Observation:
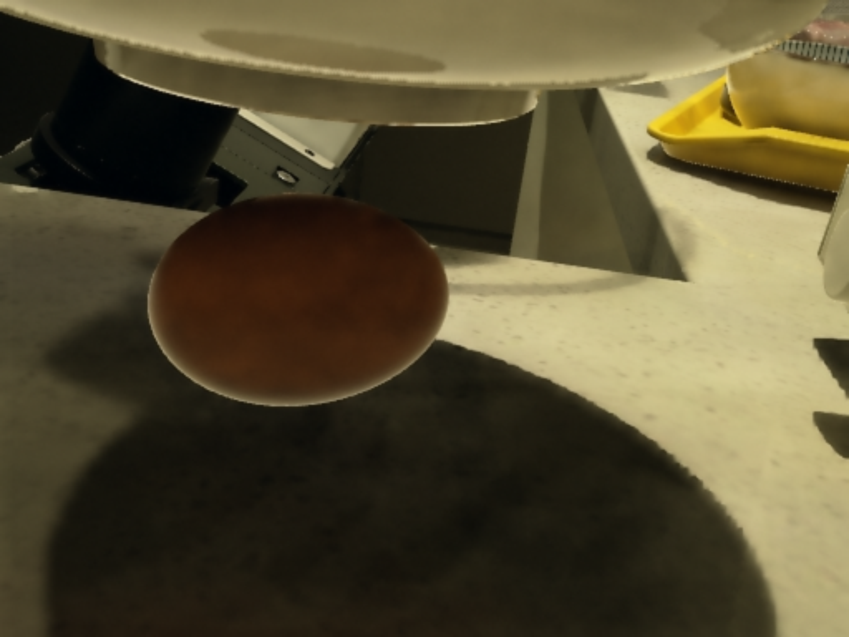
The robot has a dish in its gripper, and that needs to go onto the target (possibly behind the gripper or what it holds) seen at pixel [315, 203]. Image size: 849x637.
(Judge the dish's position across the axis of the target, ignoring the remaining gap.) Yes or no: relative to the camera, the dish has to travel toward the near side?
Yes
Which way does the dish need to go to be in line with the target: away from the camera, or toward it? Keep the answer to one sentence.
It needs to go toward the camera.
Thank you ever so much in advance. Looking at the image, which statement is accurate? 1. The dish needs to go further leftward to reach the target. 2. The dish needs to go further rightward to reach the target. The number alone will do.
2
